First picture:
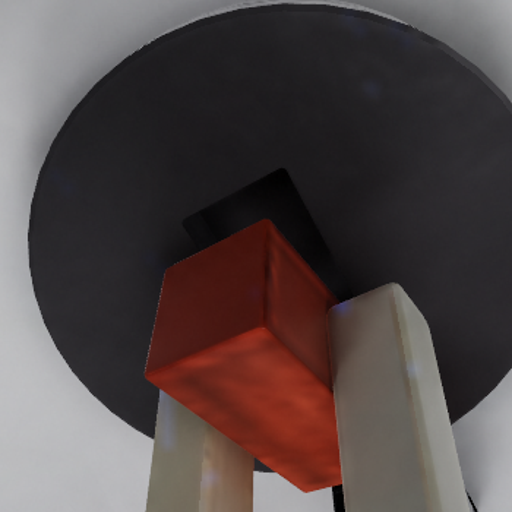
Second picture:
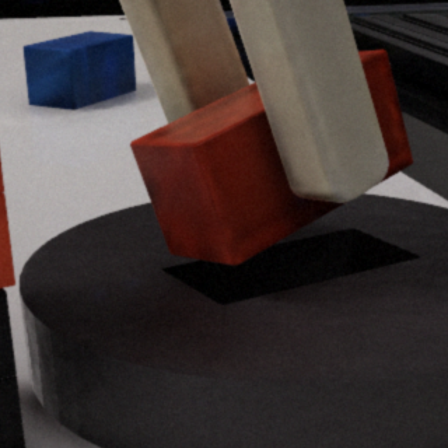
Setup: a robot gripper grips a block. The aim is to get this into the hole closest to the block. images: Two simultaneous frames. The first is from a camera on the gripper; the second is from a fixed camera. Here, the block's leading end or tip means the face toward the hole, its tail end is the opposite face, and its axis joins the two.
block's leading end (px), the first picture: [288, 320]
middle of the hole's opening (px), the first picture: [288, 291]
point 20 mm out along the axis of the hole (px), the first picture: [289, 333]
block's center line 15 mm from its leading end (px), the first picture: [288, 371]
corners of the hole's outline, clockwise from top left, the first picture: [179, 220], [284, 166], [384, 353], [291, 391]
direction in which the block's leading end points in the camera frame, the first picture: [0.04, -0.73, 0.68]
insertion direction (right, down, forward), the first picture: [0.03, -0.50, 0.87]
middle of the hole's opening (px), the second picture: [293, 262]
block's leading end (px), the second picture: [294, 209]
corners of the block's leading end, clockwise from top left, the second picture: [169, 255], [343, 160], [415, 163], [235, 268]
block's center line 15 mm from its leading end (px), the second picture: [276, 151]
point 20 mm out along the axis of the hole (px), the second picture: [294, 185]
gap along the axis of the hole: 14.1 mm
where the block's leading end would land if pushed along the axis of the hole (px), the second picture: [293, 262]
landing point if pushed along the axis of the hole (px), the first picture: [286, 291]
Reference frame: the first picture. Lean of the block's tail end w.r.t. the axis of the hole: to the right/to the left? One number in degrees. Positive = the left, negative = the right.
2
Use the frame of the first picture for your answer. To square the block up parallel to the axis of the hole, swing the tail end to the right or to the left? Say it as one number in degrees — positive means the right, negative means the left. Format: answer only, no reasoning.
2
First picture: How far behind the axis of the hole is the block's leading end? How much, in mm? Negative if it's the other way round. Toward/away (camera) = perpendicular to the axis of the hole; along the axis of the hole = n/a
0.0
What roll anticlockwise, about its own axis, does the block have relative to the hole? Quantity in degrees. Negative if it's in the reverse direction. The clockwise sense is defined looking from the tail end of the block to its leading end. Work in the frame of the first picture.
5
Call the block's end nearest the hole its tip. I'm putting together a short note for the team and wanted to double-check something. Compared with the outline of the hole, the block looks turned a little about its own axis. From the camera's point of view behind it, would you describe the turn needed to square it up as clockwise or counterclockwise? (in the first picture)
Clockwise
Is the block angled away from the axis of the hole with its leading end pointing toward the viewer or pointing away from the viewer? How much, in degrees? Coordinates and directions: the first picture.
17° toward
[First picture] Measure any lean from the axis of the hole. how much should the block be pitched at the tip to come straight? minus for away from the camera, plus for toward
-17°
